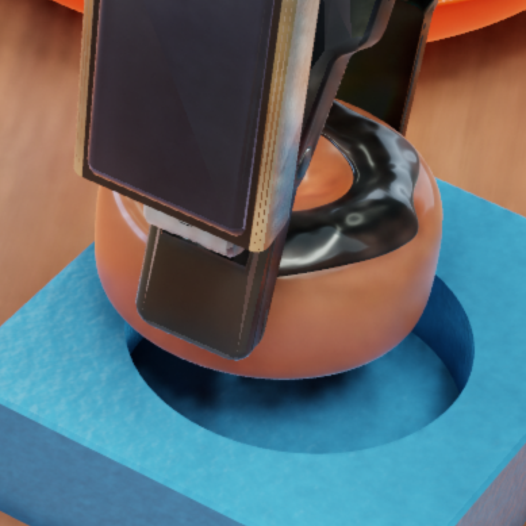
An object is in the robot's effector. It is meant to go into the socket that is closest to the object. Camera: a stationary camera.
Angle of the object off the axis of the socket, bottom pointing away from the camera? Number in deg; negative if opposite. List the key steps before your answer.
Bottom at [261, 280]
10 mm back along its center line: [267, 235]
If it were straight, that would be at [266, 236]
The difference has a component of 2.0 px farther from the camera
At about 3.63 px/mm, that's 2.0 / 3.63 = 0.6 mm
Its top leans asin(0.6 / 10) = 3° that way, so its bottom points closer to the camera
=> -3

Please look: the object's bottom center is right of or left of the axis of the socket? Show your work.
Bottom at [261, 280], socket at [300, 333]
Gap along the axis ≈ 1.7 mm
Pushed straight in, it lands at [260, 287]
Its miss has a component of 44.7 px left
Scale that way ≈ 5.7 px/mm
Offset = 44.7 / 5.7 = 7.8 mm
=> left

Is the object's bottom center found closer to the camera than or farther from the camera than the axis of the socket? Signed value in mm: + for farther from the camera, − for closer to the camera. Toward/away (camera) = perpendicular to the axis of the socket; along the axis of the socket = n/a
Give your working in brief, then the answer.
Bottom at [261, 280], socket at [300, 333]
Gap along the axis ≈ 1.7 mm
Pushed straight in, it lands at [260, 287]
Its miss has a component of 40.5 px farther from the camera
Scale that way ≈ 3.7 px/mm
Offset = 40.5 / 3.7 = 10.9 mm
=> +10.9

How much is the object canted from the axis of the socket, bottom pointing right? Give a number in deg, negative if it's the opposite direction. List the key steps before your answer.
Bottom at [261, 280]
10 mm back along its center line: [267, 235]
If it were straight, that would be at [266, 236]
The difference has a component of 1.5 px right
At about 5.73 px/mm, that's 1.5 / 5.73 = 0.3 mm
Its top leans asin(0.3 / 10) = 2° that way, so its bottom points left
=> -2

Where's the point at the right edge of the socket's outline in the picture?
[474, 353]

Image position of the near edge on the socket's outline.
[286, 452]

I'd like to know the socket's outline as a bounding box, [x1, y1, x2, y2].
[125, 222, 474, 452]

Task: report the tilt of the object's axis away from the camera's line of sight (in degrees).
53°

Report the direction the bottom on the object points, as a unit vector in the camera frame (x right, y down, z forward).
[-0.12, 0.78, 0.62]
